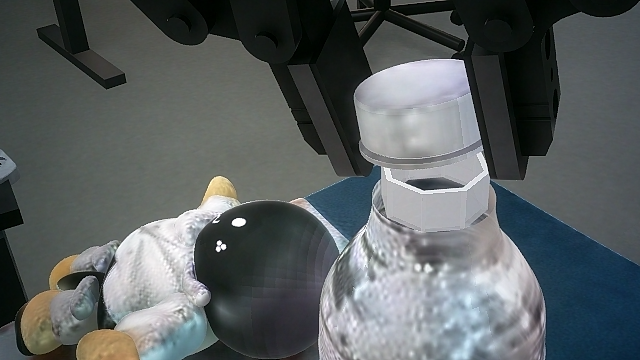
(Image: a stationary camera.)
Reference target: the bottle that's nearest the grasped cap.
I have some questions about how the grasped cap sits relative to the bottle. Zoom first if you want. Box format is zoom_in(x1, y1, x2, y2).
zoom_in(340, 40, 540, 240)
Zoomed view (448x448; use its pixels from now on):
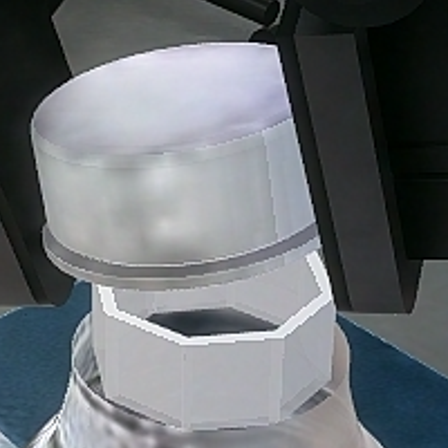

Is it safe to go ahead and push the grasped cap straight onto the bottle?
Not yet. Tilt the grasped cap's top 8° right and 5° closer to the camera, pivoting on its bottom. Shift the grasped cap 1.7 mm right and 1.3 mm farther from the camera. Then slide it straight on.
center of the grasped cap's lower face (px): (196, 220)
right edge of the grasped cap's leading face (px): (353, 201)
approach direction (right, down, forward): [0.06, 0.84, 0.54]
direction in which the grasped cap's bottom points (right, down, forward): [0.19, 0.88, 0.44]
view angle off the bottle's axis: 58°
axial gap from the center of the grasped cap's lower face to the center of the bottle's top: 7.7 mm
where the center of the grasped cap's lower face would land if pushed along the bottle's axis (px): (195, 284)
